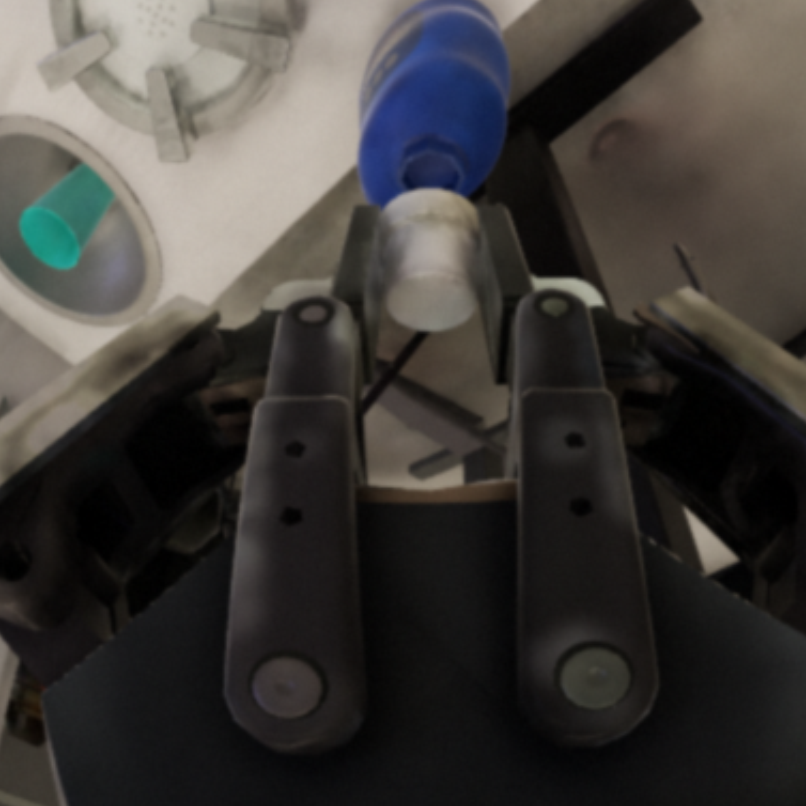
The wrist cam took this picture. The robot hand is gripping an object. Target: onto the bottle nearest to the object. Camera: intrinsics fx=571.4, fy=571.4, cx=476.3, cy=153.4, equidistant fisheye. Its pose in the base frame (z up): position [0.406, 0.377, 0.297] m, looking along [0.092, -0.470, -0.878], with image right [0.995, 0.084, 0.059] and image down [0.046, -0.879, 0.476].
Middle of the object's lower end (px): (430, 228)
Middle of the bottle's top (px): (430, 178)
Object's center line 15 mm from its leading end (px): (430, 275)
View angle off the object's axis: 43 degrees
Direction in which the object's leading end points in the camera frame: [-0.07, -0.58, 0.81]
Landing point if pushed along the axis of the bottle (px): (431, 161)

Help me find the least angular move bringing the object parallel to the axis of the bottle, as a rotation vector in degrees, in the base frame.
[-7, -1, 0]

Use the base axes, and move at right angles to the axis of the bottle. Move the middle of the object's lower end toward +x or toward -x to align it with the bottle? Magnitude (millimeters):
0.2 mm +x

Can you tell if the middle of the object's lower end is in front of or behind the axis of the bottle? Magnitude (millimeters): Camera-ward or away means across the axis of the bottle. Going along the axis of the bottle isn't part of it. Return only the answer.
5.7 mm in front

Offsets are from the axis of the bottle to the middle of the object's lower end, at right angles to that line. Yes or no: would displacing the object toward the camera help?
No

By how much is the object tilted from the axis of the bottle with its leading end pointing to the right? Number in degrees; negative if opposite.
-1

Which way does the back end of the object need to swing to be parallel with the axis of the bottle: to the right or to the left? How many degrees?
1 degree left

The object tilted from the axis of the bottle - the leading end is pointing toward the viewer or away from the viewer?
Toward

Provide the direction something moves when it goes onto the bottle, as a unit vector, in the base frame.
[0.00, 0.00, -1.00]

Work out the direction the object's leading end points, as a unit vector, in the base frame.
[-0.02, 0.12, -0.99]
